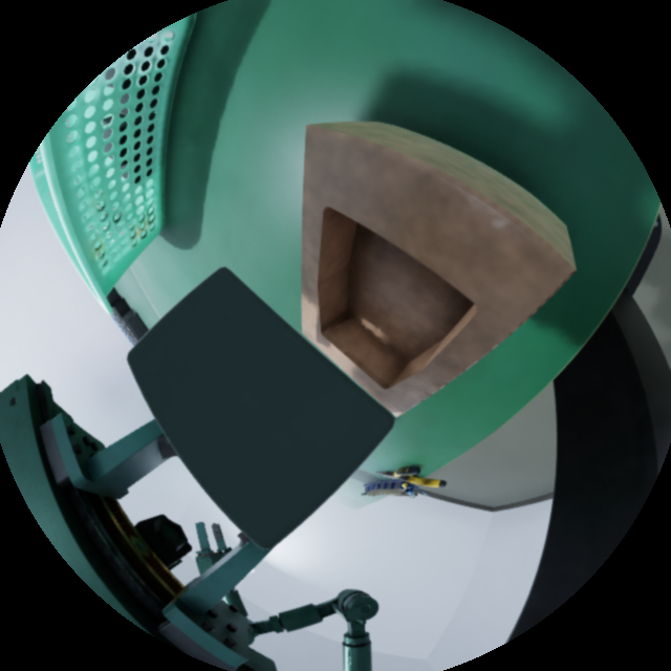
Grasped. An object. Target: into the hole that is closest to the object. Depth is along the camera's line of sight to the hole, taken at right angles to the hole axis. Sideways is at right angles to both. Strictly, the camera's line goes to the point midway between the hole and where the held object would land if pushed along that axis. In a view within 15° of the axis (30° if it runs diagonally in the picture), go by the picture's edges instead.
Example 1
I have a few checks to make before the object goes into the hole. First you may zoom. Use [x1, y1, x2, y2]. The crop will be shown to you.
[160, 220, 570, 630]
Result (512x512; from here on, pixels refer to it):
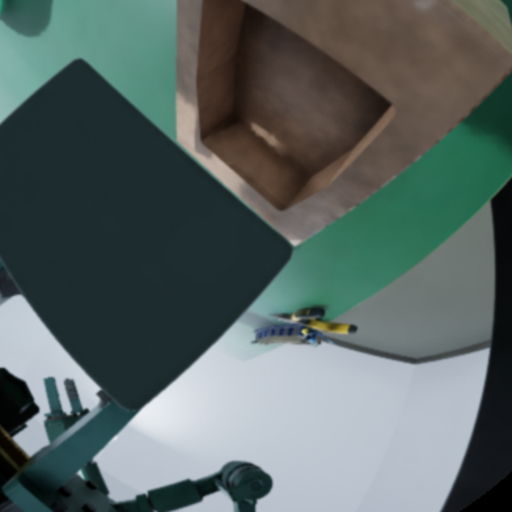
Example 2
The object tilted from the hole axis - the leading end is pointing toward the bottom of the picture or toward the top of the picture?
Up
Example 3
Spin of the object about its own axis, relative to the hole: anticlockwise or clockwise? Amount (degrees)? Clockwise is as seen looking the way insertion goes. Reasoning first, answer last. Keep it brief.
Across its leading end, its midline runs from (121, 133) to (261, 263)
Matched to the hole, that would run from (121, 133) to (261, 262)
So it's rolled about 0°
So: 0 degrees
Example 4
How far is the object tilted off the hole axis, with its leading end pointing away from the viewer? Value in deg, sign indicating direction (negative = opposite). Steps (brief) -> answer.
If it were straight, the object would be seen about 75° from end-on
It's seen about 82° from end-on
Its rear end leans 82 - 75 = 7° away from the viewer, so its leading end points toward the viewer
So: -7
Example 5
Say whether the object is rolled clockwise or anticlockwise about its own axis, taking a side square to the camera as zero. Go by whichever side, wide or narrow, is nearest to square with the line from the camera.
Anticlockwise
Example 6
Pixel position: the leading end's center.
(185, 194)
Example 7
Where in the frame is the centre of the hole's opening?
(259, 126)
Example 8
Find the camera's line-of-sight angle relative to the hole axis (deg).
56
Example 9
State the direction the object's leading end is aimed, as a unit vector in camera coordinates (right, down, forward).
[0.68, -0.66, 0.33]
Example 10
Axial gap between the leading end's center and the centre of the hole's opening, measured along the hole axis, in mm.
27.7 mm
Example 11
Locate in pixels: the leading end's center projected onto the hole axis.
(184, 194)
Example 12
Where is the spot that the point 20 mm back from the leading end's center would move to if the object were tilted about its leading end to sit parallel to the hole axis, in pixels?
(118, 253)
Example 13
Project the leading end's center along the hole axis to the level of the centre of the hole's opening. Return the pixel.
(260, 125)
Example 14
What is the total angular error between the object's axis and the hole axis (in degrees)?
8
